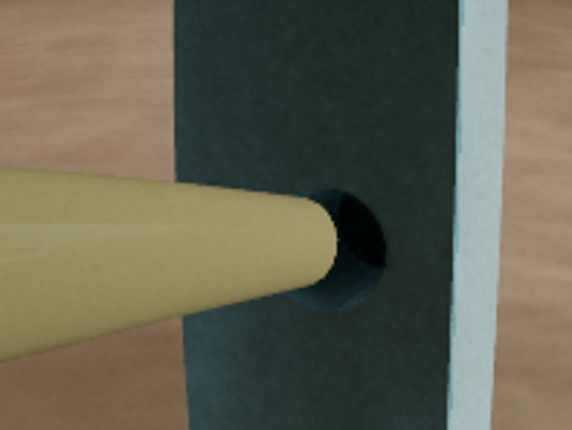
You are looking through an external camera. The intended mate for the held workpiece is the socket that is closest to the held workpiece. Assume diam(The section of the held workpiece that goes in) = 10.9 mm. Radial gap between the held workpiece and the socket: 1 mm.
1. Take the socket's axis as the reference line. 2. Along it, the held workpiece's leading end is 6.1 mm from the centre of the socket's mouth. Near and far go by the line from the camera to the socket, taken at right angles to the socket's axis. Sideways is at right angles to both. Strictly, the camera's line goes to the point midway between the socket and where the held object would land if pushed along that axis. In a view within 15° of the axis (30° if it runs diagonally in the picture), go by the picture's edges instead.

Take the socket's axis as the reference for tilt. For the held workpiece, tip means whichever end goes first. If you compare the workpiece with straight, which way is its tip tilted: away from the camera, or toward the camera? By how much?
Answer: Toward the camera, 7 degrees
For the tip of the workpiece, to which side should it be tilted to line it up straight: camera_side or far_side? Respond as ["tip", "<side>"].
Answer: ["tip", "far_side"]
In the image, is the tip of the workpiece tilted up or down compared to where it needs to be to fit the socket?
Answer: down
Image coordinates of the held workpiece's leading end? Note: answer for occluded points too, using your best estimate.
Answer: [297, 242]
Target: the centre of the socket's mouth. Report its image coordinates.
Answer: [324, 250]
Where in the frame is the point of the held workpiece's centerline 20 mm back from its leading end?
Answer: [157, 250]
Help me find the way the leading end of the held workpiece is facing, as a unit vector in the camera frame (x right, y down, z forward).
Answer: [0.43, -0.18, 0.88]
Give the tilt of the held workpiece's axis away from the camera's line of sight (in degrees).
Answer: 32°
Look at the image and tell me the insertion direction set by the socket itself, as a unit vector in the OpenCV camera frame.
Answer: [0.25, -0.33, 0.91]
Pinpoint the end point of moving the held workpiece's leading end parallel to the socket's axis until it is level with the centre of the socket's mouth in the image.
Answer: [318, 233]
